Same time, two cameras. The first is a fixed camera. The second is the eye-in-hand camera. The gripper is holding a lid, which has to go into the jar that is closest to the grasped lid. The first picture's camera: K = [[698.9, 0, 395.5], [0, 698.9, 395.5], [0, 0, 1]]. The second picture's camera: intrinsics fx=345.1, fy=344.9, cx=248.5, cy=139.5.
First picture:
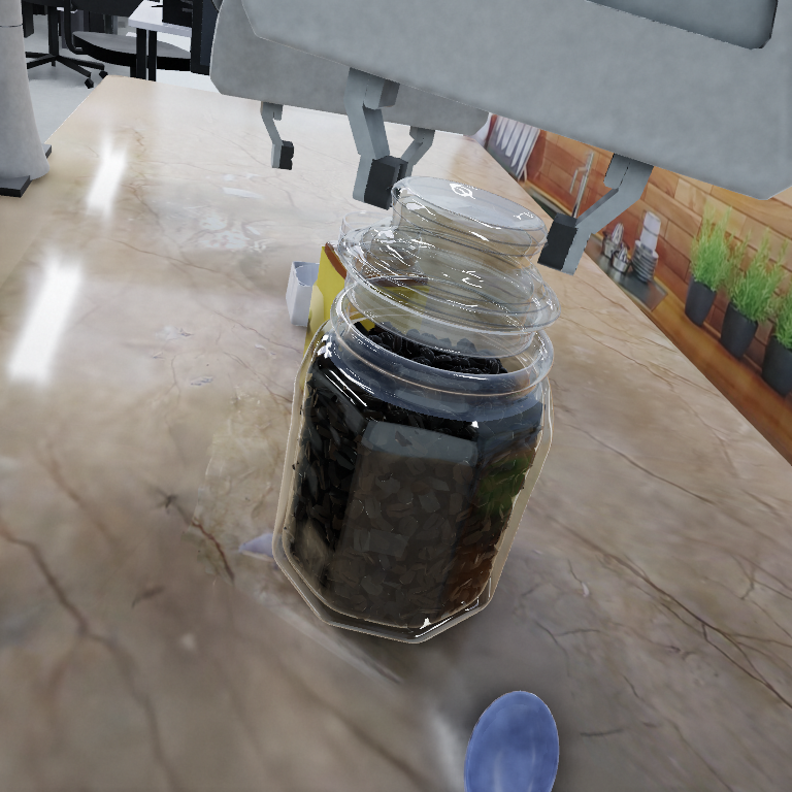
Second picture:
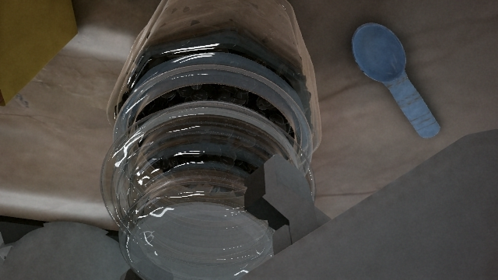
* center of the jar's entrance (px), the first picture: (445, 321)
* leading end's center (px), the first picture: (437, 311)
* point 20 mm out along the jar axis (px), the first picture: (456, 277)
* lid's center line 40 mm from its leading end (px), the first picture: (467, 219)
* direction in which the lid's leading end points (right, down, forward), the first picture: [-0.26, 0.84, 0.47]
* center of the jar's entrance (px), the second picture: (213, 161)
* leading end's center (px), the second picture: (212, 173)
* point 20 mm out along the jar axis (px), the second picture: (210, 191)
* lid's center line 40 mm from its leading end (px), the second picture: (204, 239)
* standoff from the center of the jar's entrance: 4 mm
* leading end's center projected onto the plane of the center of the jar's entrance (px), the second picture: (213, 167)
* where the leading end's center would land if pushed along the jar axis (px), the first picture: (435, 320)

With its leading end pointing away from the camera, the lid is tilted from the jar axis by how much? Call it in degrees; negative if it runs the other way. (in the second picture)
5

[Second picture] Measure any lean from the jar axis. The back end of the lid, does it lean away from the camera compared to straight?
No

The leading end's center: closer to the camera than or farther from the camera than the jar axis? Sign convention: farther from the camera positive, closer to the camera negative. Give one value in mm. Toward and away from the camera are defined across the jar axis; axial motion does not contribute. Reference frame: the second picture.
4

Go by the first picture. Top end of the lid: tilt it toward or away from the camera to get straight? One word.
toward

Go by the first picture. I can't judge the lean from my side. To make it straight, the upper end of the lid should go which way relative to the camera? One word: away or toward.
toward
